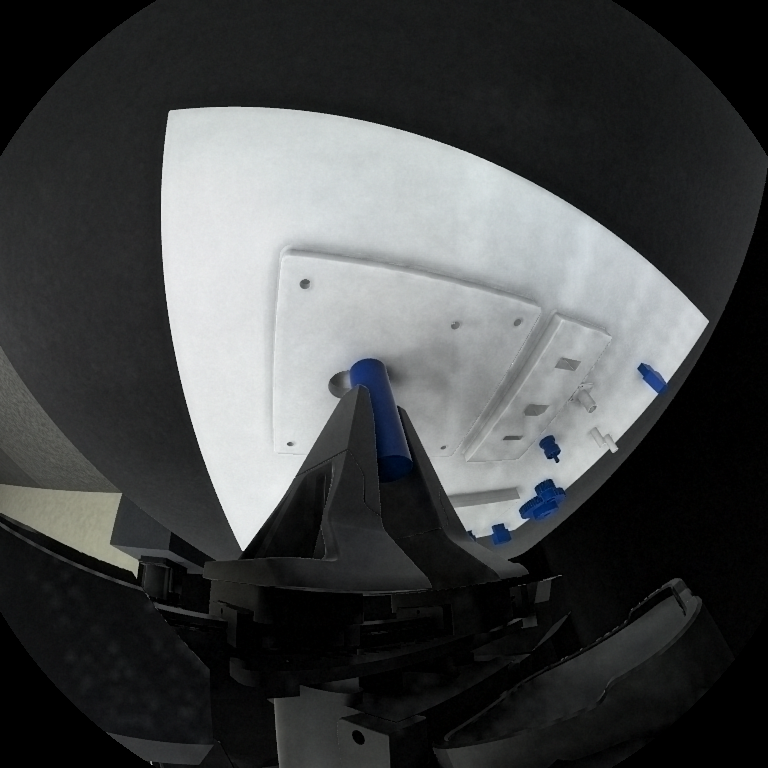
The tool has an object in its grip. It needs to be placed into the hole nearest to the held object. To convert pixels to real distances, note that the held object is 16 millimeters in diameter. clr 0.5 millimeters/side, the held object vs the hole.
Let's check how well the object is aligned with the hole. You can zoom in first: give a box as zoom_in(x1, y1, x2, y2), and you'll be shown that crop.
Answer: zoom_in(270, 280, 460, 470)
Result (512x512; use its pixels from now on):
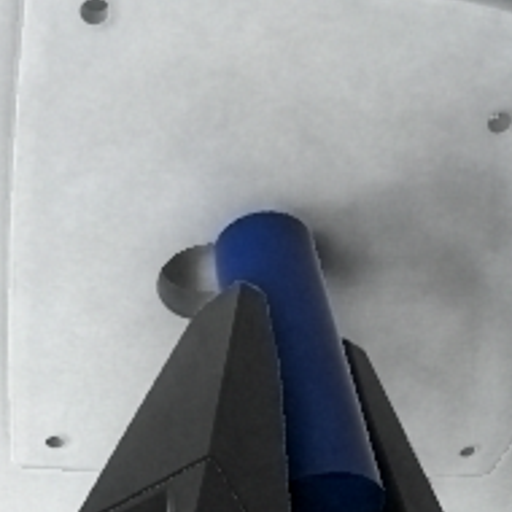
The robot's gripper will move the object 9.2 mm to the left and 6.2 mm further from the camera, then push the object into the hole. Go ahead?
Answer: Yes. It's already straight, so go ahead.
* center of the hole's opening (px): x=210, y=284
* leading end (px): x=263, y=249
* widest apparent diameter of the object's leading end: 101 px
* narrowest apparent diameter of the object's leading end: 77 px
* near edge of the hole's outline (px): x=203, y=245
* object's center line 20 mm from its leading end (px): x=282, y=340
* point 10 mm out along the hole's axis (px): x=215, y=328
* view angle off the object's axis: 40°
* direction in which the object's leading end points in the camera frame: [-0.17, -0.66, 0.73]
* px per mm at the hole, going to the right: 6.1
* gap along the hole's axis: 0.4 mm
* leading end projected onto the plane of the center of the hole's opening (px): x=262, y=248
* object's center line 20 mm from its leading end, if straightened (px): x=280, y=342
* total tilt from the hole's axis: 1°
